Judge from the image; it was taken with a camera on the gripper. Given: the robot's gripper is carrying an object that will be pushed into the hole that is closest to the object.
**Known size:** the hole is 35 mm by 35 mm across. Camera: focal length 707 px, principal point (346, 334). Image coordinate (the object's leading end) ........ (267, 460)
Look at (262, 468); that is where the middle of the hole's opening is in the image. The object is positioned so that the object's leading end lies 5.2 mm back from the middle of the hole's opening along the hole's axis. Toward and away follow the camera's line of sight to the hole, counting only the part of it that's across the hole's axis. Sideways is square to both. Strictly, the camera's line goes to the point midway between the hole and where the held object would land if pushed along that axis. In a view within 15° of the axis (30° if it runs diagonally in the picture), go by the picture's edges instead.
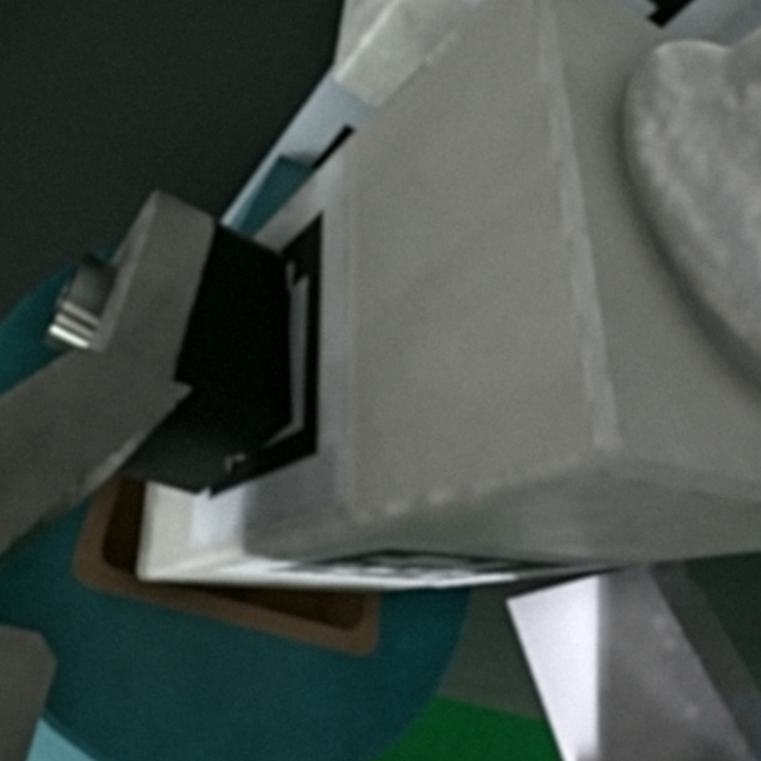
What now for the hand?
Swing the object's back end 6 degrees up in the image and 6 degrees away from the camera, pivoting on its leading end. Turn it 11 degrees clockwise, as seen from its back end. Shift the object 2.2 mm away from the camera. Then slide it straight in.

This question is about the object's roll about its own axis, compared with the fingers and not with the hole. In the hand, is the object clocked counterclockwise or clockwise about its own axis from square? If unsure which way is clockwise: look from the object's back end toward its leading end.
counterclockwise

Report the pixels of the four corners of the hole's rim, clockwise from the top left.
(171, 315), (378, 402), (361, 635), (95, 564)

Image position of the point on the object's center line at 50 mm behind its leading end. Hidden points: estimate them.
(578, 320)

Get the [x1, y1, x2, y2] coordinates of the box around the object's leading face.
[134, 325, 367, 591]

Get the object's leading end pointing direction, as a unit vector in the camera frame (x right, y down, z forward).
[-0.53, 0.34, 0.78]

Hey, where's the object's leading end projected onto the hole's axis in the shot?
(281, 454)

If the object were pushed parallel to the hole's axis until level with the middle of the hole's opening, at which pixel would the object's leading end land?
(249, 474)
